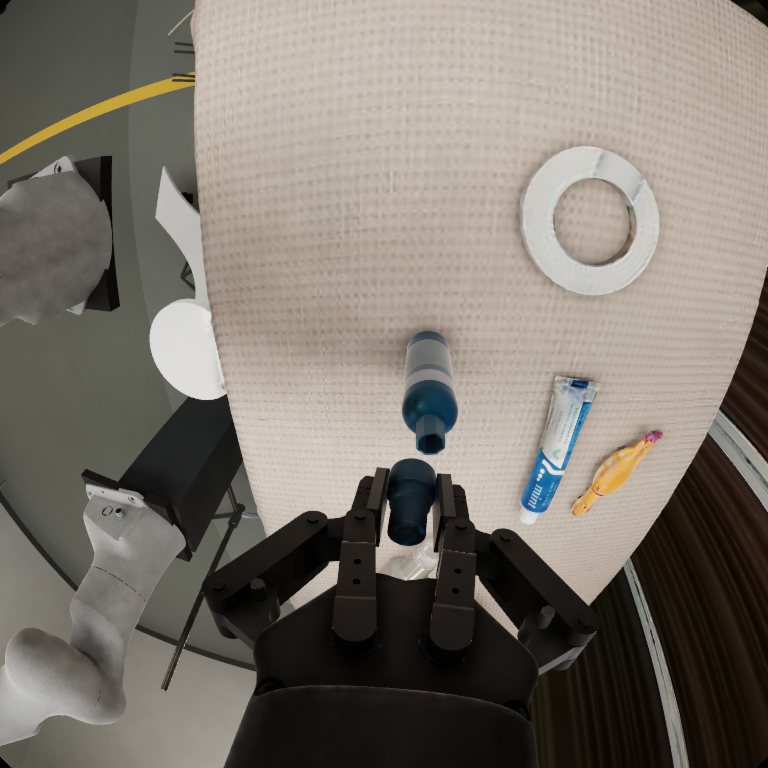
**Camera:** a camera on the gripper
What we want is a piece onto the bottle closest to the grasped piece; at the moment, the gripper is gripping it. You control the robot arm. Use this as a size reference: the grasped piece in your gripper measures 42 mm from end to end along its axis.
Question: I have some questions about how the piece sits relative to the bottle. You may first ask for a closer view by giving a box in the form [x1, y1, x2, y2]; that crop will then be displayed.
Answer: [320, 370, 540, 590]
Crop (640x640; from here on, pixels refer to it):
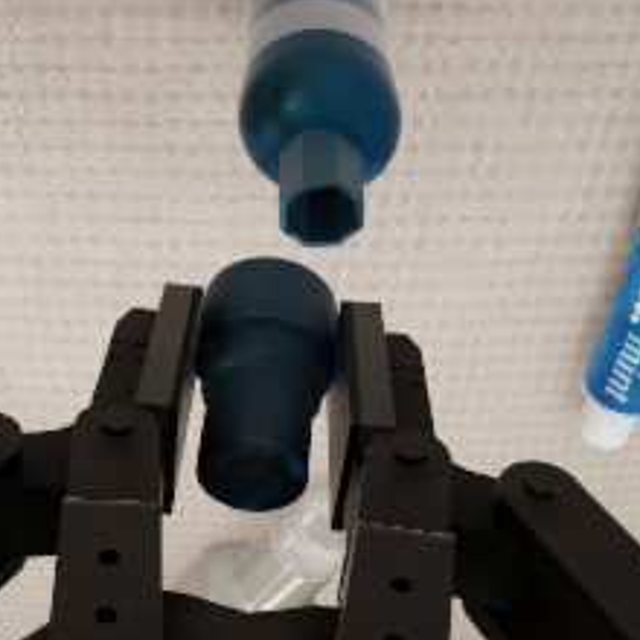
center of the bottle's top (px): (321, 215)
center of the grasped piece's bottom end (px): (270, 305)
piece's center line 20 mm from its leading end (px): (265, 384)
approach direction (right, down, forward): [0.09, -0.51, 0.86]
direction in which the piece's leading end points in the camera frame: [0.11, -0.46, 0.88]
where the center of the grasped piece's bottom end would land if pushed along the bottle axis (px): (274, 194)
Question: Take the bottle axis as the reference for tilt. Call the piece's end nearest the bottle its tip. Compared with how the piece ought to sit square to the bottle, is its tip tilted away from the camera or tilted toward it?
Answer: Away from the camera
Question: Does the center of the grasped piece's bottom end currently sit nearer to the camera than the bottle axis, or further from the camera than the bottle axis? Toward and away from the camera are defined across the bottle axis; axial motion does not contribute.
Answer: nearer
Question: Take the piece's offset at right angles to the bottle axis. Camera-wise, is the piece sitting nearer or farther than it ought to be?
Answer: nearer
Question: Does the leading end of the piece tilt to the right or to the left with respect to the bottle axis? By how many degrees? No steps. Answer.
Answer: right, 1 deg
